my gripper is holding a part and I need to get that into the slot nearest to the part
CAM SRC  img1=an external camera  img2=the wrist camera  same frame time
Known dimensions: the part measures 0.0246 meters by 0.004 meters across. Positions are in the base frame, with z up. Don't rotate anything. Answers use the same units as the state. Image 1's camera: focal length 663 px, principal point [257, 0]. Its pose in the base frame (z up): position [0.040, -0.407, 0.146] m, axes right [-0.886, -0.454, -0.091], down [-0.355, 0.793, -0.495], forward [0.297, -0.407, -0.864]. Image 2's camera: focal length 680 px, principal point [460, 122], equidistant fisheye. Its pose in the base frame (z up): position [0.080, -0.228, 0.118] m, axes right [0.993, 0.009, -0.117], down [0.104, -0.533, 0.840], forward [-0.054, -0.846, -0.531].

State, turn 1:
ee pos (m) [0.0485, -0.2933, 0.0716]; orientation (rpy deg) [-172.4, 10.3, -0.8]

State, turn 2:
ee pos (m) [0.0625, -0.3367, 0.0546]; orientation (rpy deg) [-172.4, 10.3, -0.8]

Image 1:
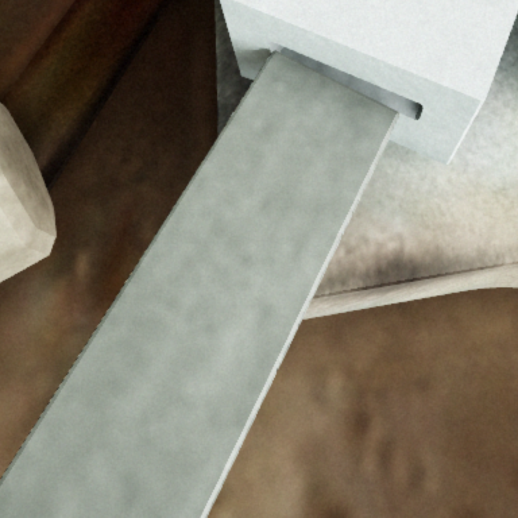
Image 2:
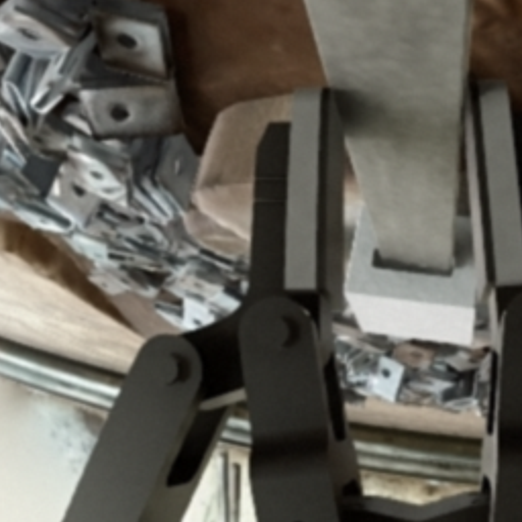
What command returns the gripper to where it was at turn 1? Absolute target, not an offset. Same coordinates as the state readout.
[0.0485, -0.2933, 0.0716]

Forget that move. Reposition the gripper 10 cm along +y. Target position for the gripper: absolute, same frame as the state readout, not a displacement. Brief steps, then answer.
Now at [0.0625, -0.3367, 0.0546]
Move by [0.0000, 0.1000, 0.0000]
x: 0.0625 + 0.0000 = 0.0625
y: -0.3367 + 0.1000 = -0.2367
z: 0.0546 + 0.0000 = 0.0546
So: [0.0625, -0.2367, 0.0546]

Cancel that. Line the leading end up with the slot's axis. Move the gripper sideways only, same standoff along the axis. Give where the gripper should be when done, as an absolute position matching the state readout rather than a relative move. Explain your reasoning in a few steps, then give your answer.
Now at [0.0625, -0.3367, 0.0546]
Move by [-0.0013, 0.0000, 0.0011]
x: 0.0625 - 0.0013 = 0.0612
y: -0.3367 + 0.0000 = -0.3367
z: 0.0546 + 0.0011 = 0.0557
So: [0.0612, -0.3367, 0.0557]
